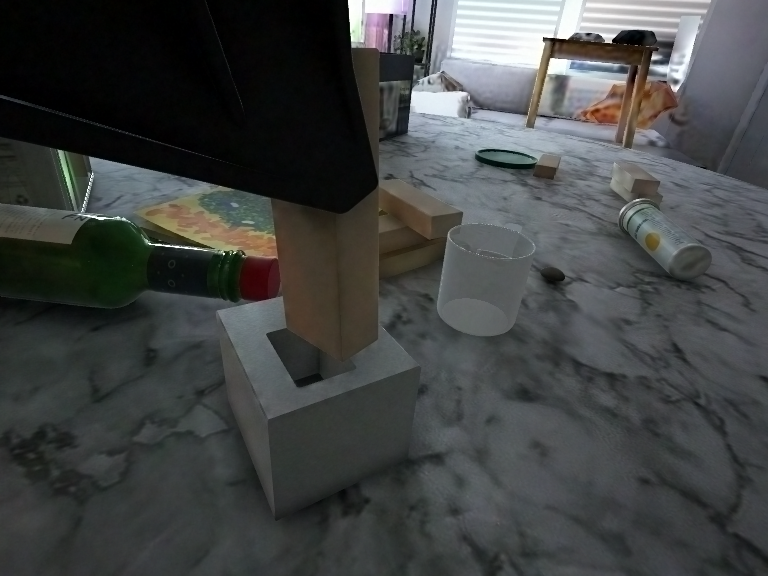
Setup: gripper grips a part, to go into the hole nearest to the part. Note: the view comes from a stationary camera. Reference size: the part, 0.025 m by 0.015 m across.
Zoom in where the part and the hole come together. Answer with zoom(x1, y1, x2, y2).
zoom(160, 150, 500, 490)
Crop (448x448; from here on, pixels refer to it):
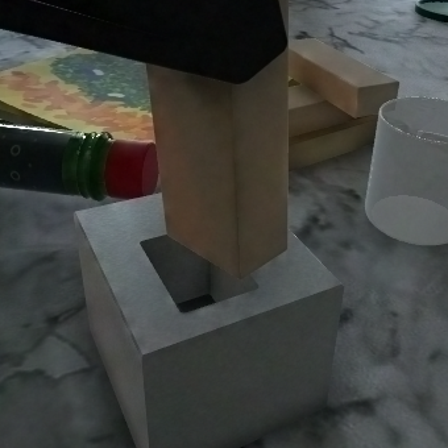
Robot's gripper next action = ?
Swing the part's top 4° right, pivoting on its lower end. Turn it 18° clockwise, as seen from its top. Shift the part 7 mm left and 9 mm away from the camera. Then slide it straight in.
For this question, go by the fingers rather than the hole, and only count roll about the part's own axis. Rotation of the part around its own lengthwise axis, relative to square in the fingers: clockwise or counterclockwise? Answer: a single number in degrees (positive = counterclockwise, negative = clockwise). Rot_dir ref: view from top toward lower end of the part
6
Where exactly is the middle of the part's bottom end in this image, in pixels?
(226, 243)
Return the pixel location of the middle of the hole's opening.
(197, 263)
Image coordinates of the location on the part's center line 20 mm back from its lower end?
(221, 165)
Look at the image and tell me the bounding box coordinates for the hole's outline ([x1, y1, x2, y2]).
[138, 223, 260, 314]
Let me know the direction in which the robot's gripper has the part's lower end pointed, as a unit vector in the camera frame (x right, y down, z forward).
[-0.01, 0.87, 0.49]
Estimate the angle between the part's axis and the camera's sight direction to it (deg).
55
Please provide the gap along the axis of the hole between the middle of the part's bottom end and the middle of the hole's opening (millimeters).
13
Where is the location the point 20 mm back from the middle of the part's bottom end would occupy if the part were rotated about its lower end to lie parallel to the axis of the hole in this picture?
(227, 165)
